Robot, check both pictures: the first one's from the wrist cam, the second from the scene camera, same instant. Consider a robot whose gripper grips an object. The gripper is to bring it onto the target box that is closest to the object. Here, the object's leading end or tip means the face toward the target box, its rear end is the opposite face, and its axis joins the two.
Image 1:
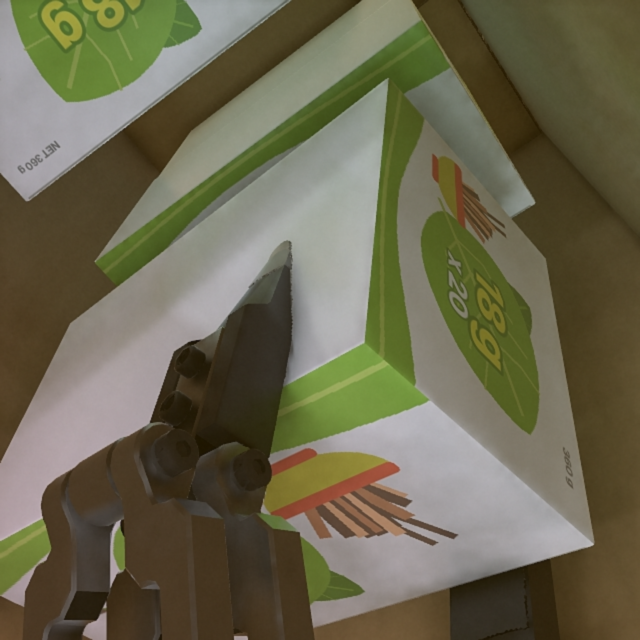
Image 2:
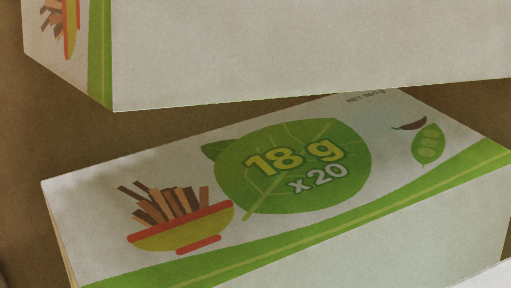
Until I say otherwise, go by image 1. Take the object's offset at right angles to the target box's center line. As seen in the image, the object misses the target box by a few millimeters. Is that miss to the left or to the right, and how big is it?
To the left, 3.4 mm
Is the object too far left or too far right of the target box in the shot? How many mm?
Left, 3.4 mm
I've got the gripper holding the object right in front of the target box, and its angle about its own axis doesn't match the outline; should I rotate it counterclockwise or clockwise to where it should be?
Rotate it 5° clockwise.
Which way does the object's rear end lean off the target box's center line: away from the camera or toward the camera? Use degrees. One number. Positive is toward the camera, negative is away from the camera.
-15
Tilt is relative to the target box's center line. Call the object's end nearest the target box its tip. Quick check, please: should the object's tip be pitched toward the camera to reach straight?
No
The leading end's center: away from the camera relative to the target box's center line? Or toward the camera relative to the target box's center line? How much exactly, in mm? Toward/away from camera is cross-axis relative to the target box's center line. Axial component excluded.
6.8 mm away
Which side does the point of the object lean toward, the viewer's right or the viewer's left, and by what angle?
The viewer's right, 2°
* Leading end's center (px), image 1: [287, 291]
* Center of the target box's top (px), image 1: [307, 234]
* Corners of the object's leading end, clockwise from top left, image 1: [70, 321], [389, 74], [546, 256], [224, 429]
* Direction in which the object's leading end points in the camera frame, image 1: [0.11, -0.69, 0.72]
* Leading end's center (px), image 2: [295, 67]
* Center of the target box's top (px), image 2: [281, 167]
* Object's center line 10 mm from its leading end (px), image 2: [298, 34]
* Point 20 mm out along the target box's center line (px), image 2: [280, 112]
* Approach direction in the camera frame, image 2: [0.05, 0.85, 0.52]
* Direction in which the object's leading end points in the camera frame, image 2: [-0.06, 0.95, 0.29]
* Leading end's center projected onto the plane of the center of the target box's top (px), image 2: [296, 157]
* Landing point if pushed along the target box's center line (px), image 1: [295, 250]
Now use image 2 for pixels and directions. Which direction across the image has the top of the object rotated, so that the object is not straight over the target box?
Right
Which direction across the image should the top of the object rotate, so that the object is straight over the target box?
Left
